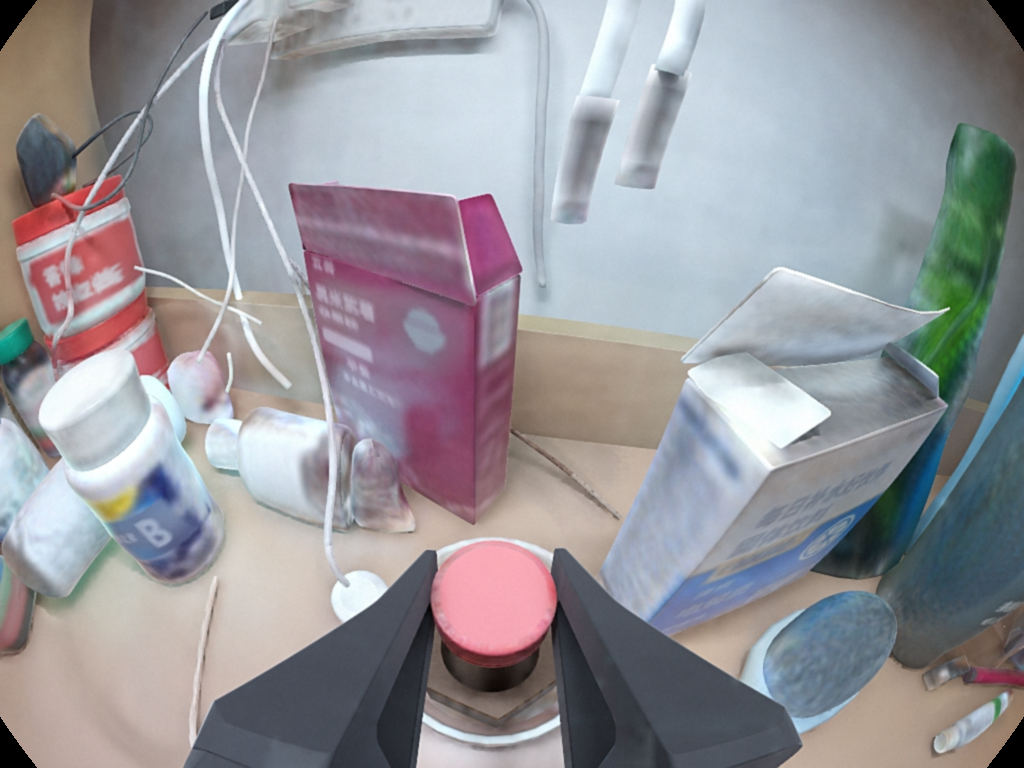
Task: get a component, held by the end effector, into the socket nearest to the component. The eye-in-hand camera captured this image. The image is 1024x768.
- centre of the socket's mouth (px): x=490, y=646
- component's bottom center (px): x=492, y=613
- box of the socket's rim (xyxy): [440, 603, 539, 692]
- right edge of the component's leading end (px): x=550, y=616
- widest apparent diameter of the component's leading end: 115 px
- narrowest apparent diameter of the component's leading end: 105 px
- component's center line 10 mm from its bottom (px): x=493, y=603
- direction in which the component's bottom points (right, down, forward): [-0.06, 0.73, 0.68]
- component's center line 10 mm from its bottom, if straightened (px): x=493, y=599
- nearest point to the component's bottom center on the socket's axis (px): x=492, y=608
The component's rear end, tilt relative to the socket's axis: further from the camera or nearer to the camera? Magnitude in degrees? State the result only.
6° nearer
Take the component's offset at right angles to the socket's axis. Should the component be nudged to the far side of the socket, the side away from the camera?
Yes
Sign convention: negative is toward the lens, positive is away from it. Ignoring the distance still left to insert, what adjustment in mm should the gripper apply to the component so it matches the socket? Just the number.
2
